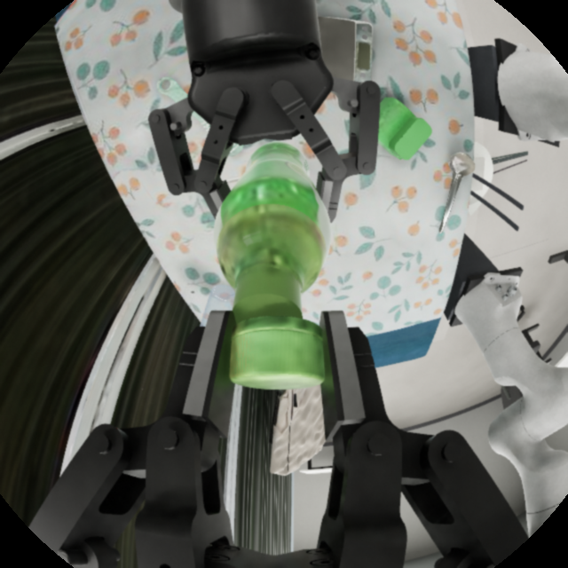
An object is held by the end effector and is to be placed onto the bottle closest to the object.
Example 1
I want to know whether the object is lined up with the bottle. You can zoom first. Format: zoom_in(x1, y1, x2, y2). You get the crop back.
zoom_in(220, 240, 410, 430)
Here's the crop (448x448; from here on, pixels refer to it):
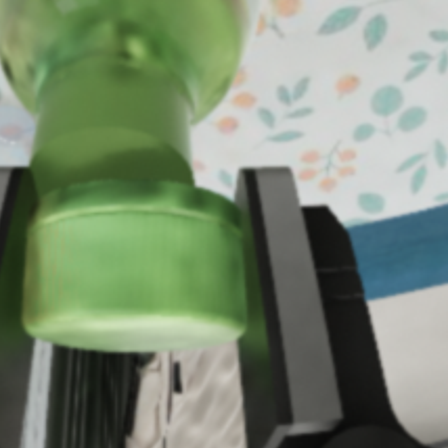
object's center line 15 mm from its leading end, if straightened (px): (133, 315)
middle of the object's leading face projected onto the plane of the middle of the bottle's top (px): (136, 190)
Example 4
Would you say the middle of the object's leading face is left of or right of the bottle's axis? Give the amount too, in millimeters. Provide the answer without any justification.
right, 3.9 mm
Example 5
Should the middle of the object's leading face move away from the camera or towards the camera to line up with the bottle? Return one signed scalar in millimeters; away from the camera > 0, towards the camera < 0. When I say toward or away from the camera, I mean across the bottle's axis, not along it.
-0.2
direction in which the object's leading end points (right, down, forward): [0.00, -0.84, 0.54]
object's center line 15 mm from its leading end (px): (134, 325)
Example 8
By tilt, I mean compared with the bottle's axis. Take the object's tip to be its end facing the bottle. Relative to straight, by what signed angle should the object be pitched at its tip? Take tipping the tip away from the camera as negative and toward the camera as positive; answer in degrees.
-16°
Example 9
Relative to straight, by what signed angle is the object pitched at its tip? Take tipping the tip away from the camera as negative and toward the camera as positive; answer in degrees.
+16°
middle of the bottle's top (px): (110, 188)
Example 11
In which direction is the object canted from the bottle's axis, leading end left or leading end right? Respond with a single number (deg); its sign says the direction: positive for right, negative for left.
-1
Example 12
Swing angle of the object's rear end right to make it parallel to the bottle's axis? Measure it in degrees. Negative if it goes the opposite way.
-1
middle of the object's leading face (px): (135, 222)
